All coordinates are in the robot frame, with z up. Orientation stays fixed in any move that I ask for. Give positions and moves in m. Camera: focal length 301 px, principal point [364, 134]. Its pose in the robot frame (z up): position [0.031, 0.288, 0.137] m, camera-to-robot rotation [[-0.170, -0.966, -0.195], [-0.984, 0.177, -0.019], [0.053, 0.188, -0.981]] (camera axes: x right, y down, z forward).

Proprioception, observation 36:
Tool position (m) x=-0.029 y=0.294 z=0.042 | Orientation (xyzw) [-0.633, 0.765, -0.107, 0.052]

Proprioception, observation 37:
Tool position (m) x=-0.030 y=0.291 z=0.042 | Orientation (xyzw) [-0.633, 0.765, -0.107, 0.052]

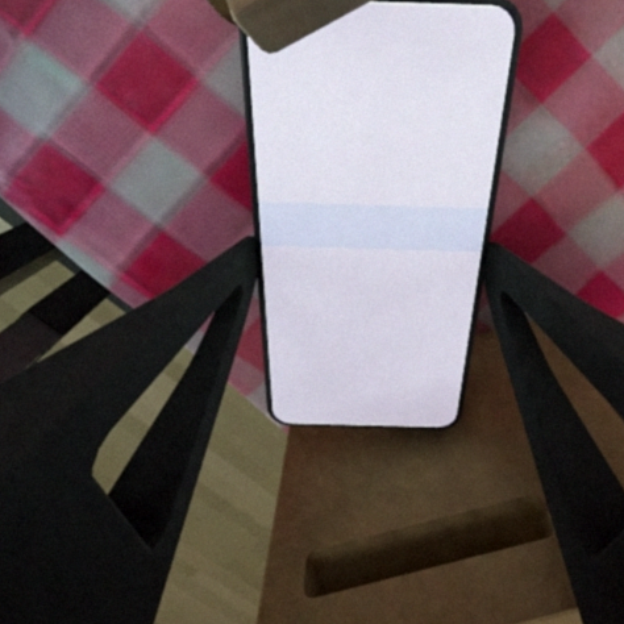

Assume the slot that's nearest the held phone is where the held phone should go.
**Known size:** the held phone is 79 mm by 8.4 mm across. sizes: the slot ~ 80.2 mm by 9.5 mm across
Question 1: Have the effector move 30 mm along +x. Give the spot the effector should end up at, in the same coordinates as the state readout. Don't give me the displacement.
x=0.000 y=0.291 z=0.042
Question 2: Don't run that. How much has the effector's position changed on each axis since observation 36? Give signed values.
x=-0.001 y=-0.003 z=0.000
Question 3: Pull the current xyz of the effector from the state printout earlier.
x=-0.030 y=0.291 z=0.042
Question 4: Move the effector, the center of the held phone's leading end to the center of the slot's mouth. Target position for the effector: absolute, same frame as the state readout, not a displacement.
x=-0.039 y=0.274 z=0.074
